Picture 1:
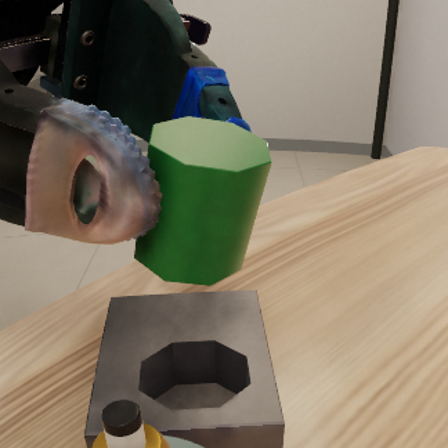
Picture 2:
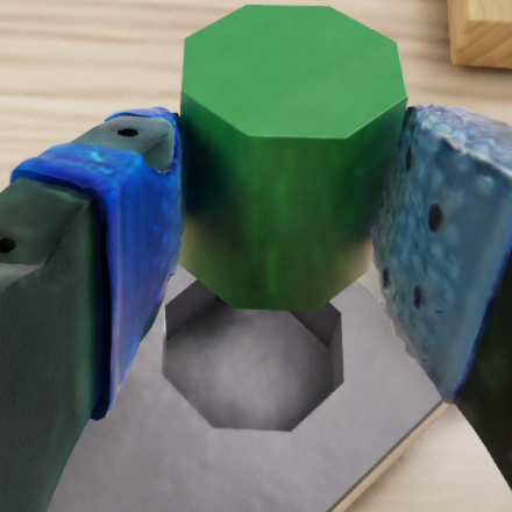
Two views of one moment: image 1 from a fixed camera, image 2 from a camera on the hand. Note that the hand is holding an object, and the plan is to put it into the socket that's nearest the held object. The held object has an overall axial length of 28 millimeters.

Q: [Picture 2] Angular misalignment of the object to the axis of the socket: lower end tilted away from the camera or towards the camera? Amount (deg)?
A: towards, 14.9°

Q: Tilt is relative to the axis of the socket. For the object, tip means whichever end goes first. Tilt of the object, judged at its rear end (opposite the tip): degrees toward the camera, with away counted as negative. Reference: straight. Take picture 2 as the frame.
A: -14.9°
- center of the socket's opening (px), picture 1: (194, 372)
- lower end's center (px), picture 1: (188, 251)
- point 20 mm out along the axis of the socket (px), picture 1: (190, 307)
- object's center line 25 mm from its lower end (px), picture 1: (208, 154)
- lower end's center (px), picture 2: (271, 240)
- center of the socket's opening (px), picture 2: (252, 343)
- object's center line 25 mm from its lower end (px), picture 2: (289, 87)
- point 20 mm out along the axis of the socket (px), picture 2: (261, 290)
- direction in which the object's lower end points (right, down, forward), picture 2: [0.03, 0.68, 0.73]
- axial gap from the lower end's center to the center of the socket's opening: 35.0 mm
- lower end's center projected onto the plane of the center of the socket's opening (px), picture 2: (253, 342)
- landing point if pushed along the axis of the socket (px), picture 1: (193, 372)

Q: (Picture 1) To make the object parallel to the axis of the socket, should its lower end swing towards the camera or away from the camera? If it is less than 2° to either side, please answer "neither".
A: towards

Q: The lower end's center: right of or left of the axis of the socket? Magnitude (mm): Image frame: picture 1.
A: left, 0.1 mm
